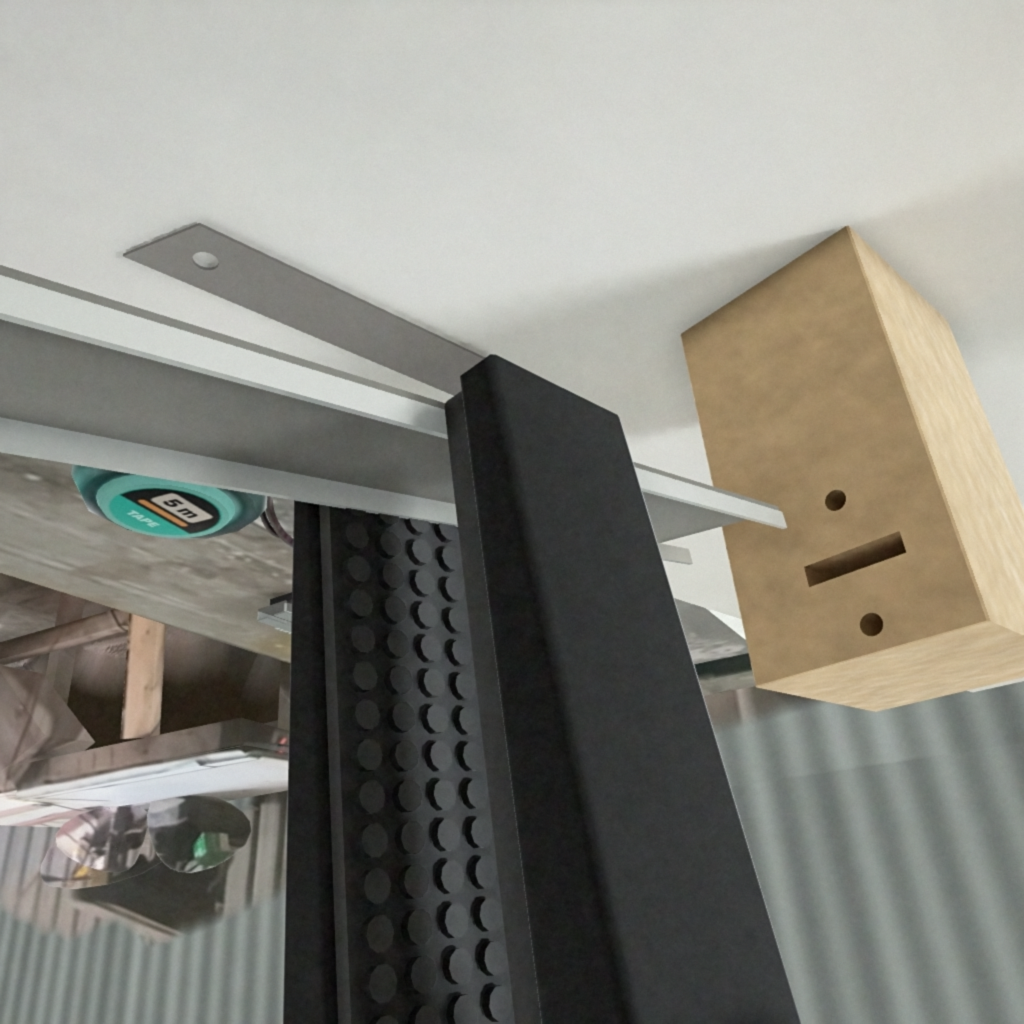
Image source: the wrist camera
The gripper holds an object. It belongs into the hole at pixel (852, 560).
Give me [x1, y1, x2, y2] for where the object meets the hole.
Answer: [590, 410, 1000, 820]
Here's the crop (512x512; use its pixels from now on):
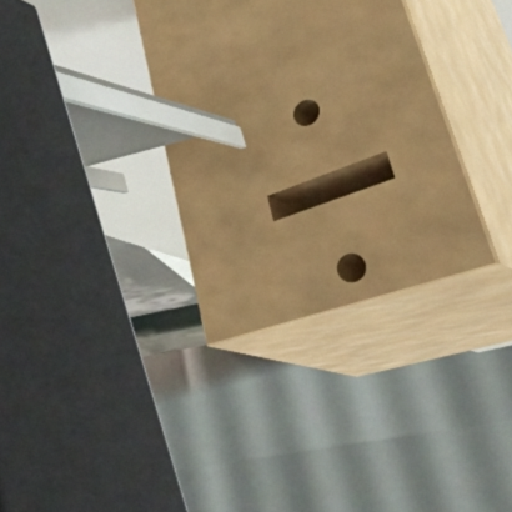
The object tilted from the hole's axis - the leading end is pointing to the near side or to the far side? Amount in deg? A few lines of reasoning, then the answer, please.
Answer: Leading end at (179, 158)
20 mm back along its center line: (103, 141)
If it were straight, that would be at (90, 123)
The difference has a component of 18.1 px to the near side
At about 5.98 px/mm, that's 18.1 / 5.98 = 3.0 mm
Its tail end leans asin(3.0 / 20) = 9° that way, so its leading end points to the far side
So: 9° to the far side
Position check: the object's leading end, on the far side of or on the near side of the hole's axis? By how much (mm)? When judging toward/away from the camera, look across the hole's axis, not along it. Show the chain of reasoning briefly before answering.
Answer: Leading end at (179, 158), hole at (328, 187)
Gap along the axis ≈ 31.9 mm
Pushed straight in, it lands at (293, 204)
Its miss has a component of 24.6 px to the far side
Scale that way ≈ 5.88 px/mm
Offset = 24.6 / 5.88 = 4.2 mm
So: 4.2 mm to the far side
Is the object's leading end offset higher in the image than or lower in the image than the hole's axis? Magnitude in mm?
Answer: 4.6 mm lower
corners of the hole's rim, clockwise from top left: (267, 195), (386, 151), (395, 178), (273, 221)
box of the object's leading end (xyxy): [121, 124, 243, 193]
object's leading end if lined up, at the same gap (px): (216, 138)
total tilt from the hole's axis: 10°
